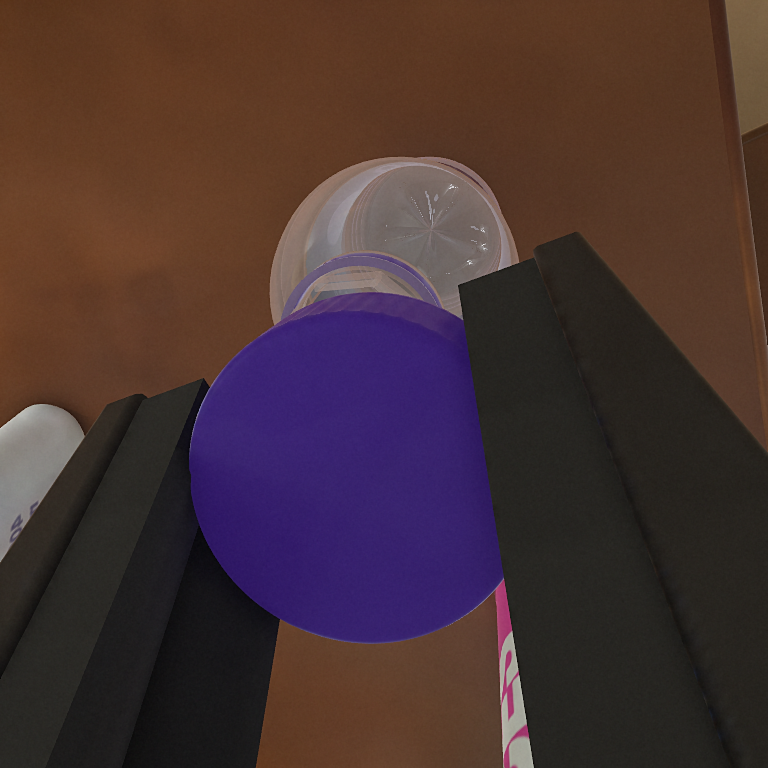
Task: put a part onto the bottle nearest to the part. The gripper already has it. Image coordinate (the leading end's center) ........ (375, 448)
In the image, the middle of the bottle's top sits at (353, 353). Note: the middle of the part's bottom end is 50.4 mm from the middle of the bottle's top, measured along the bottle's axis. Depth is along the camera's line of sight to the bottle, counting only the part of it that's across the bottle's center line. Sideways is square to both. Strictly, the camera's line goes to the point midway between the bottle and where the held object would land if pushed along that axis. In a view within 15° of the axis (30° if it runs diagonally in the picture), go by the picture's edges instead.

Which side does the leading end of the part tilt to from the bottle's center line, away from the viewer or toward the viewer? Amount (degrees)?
Away, 3 degrees
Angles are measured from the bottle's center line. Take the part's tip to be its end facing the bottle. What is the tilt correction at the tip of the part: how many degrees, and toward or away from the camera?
3° toward the camera
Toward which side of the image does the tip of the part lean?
Right
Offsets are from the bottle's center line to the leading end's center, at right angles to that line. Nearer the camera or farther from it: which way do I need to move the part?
Farther from it.
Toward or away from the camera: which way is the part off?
Toward the camera
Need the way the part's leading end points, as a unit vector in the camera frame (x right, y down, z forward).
[0.16, -0.23, 0.96]
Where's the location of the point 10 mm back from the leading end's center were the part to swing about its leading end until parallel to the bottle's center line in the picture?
(360, 490)
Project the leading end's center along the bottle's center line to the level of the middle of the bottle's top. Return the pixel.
(414, 335)
